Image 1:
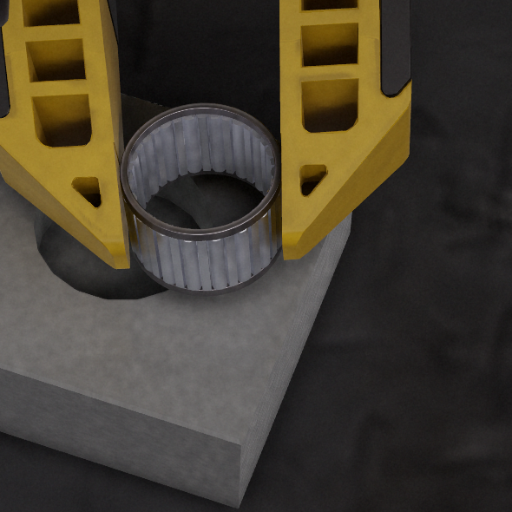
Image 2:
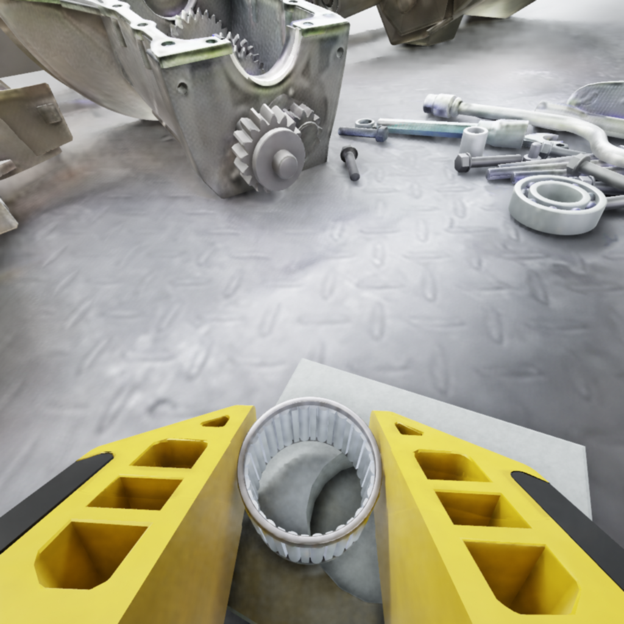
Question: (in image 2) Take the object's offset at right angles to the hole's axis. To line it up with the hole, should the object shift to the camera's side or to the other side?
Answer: the camera's side
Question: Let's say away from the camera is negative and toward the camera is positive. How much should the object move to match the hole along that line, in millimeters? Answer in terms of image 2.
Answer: +4 mm
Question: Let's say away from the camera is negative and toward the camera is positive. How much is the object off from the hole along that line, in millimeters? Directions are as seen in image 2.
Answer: -4 mm
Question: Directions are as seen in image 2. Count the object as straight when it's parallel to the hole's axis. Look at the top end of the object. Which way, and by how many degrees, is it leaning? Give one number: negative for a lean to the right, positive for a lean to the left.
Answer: -4°
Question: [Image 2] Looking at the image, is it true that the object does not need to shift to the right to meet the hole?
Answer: No
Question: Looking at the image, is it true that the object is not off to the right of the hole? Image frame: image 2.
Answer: Yes
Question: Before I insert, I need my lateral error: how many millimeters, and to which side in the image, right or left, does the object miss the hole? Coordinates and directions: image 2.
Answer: 17 mm, left
